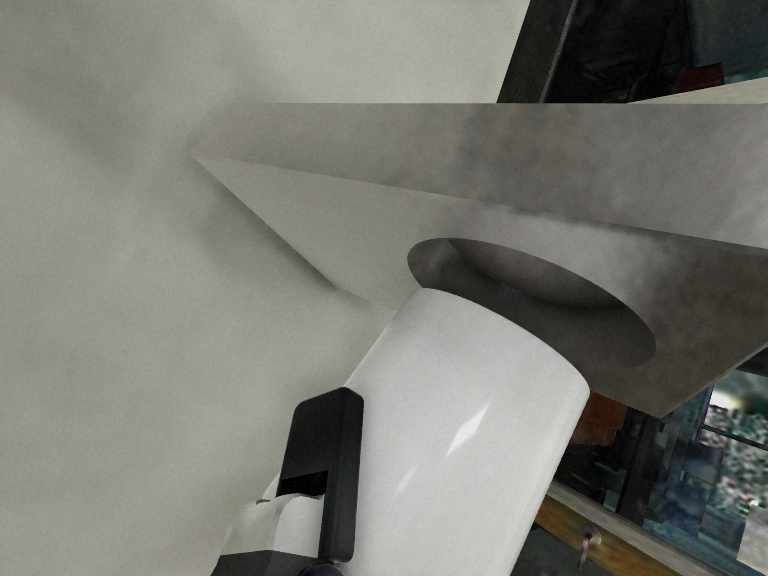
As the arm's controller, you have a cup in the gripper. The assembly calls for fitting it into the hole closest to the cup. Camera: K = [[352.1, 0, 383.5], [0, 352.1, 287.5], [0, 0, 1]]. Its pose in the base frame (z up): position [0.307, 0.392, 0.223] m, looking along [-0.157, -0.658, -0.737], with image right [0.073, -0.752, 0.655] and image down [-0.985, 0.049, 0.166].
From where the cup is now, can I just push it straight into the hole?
No. Swing the cup's tail end 5° right, pivoting on its leading end. Move the cup 1.5 mm right and 20.6 mm to the near side. Then slide it straight in.
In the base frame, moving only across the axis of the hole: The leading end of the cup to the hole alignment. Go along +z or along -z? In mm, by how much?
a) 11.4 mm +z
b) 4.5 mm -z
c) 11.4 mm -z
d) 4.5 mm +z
a
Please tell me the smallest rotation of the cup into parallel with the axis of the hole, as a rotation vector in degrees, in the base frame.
[3, 4, 2]
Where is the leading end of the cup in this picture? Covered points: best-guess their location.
[491, 342]
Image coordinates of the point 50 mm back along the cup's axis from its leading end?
[413, 472]
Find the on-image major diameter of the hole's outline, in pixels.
266 px
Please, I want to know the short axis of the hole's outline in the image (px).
90 px
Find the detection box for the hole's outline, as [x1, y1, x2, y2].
[407, 238, 656, 368]
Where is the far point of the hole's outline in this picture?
[498, 337]
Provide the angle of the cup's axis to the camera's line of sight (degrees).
76°
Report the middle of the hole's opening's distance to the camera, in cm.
11.2 cm
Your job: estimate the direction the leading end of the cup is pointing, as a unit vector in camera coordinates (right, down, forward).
[0.56, -0.80, 0.20]
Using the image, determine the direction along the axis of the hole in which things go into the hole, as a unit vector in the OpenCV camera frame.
[0.48, -0.84, 0.24]
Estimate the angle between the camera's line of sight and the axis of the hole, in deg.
70°
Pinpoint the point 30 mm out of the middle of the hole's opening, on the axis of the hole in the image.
[468, 401]
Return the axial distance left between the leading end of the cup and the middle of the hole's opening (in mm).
6.6 mm
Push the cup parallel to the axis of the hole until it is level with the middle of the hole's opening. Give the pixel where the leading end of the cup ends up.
[498, 325]
